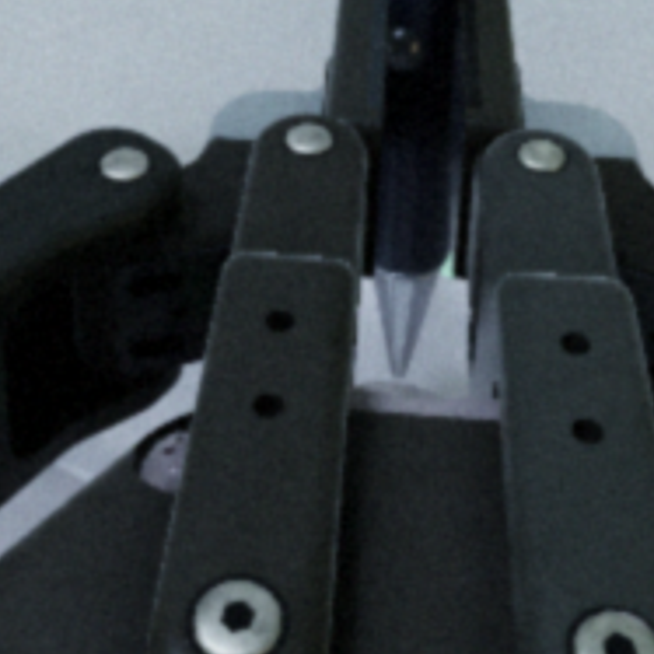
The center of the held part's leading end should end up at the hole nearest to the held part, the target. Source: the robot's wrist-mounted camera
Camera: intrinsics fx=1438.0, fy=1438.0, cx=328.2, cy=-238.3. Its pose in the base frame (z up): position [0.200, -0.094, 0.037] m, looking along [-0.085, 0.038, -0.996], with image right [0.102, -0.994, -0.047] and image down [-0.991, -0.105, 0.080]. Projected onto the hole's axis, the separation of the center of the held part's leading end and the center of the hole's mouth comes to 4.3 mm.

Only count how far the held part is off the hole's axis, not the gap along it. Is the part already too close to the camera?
No
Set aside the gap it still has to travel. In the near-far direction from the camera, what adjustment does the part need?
Move it nearer the camera.
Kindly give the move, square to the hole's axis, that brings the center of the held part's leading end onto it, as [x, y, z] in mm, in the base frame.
[0.0, -0.4, 2.8]
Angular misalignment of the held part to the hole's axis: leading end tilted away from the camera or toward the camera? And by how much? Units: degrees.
Away, 10°
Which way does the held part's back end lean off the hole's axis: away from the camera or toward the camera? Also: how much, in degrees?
Toward, 10°
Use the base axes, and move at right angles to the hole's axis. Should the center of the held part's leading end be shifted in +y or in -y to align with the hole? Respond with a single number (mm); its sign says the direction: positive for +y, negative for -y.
-0.4
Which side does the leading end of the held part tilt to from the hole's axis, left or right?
Right
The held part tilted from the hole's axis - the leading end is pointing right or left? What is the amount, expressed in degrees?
Right, 2°
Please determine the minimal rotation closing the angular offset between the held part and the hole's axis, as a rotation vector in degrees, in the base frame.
[0, 10, -3]
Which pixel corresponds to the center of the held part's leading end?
(398, 375)
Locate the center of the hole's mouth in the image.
(397, 415)
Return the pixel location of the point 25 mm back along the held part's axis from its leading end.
(408, 219)
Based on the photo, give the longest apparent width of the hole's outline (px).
131 px
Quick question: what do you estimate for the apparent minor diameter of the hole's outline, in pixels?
68 px
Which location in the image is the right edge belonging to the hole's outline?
(463, 425)
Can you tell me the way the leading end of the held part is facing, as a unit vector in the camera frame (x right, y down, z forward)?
[-0.04, 0.97, 0.25]
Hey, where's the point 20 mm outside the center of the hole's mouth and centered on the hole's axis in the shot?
(412, 278)
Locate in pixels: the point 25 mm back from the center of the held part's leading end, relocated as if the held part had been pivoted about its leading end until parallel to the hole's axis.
(417, 205)
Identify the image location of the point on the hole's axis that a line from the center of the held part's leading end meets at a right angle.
(401, 385)
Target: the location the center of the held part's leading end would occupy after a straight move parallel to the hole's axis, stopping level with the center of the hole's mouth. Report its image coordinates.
(395, 404)
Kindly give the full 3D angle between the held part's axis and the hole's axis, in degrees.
10°
